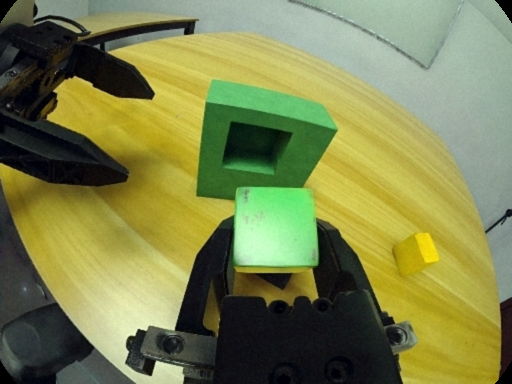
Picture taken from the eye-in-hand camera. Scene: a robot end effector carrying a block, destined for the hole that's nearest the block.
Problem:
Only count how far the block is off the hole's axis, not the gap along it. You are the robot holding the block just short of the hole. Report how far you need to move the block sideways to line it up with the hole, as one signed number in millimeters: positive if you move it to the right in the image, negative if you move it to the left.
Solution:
-6.9 mm

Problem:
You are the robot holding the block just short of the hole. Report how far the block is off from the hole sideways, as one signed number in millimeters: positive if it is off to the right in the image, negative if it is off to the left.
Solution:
+6.9 mm

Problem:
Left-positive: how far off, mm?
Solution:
-6.9 mm

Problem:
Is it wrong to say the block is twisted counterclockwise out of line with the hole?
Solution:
No

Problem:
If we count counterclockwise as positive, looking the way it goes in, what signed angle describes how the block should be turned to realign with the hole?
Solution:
-14°

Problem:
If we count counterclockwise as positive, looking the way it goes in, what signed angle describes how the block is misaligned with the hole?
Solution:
14°

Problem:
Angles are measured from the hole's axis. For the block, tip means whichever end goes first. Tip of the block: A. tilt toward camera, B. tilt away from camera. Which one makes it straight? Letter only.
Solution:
B

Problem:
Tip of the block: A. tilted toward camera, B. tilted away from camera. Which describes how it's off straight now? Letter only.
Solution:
A

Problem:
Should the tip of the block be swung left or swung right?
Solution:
It should be swung left.
